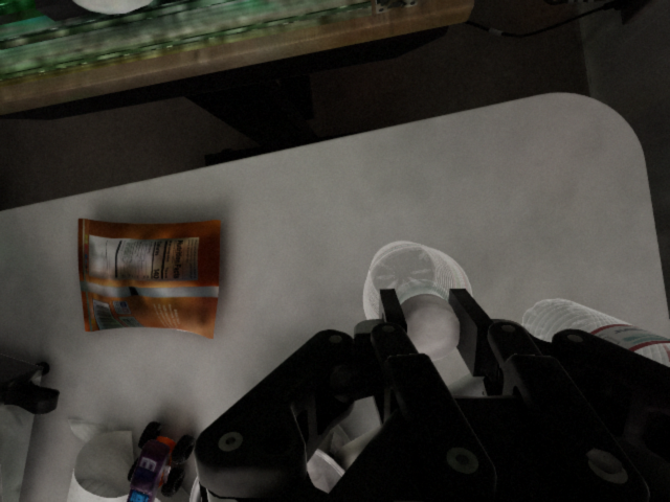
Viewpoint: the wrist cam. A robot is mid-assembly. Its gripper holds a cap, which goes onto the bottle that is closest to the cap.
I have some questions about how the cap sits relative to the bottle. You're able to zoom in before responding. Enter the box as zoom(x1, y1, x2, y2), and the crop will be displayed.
zoom(370, 250, 490, 370)
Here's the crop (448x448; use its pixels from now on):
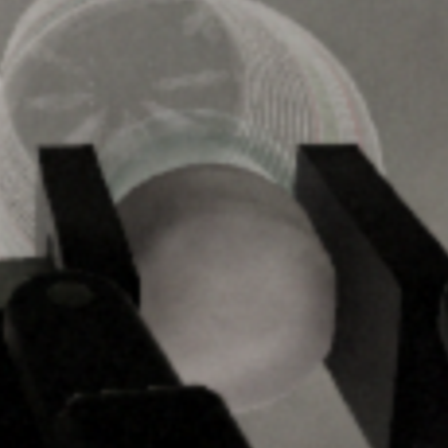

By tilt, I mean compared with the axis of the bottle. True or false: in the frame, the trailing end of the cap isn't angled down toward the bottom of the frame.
False

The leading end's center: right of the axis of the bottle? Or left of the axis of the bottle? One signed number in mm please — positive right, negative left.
-1

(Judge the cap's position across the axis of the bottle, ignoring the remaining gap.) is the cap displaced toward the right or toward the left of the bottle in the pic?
toward the left

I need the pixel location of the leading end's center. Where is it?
(202, 268)

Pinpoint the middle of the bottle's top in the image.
(201, 237)

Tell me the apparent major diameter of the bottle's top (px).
224 px

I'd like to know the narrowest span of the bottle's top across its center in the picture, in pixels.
211 px

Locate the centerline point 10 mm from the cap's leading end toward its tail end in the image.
(220, 311)

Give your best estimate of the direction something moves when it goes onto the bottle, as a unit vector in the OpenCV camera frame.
[0.12, -0.06, 0.99]

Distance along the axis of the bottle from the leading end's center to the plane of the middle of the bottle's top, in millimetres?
Hard to tell when looking along the axis: roughly 5 to 24 mm. A side view would help.

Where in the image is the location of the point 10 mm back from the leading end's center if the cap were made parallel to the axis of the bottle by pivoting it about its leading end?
(213, 291)

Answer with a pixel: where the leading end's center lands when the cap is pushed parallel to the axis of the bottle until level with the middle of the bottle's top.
(190, 242)

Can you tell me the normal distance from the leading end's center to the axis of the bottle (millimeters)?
2 mm
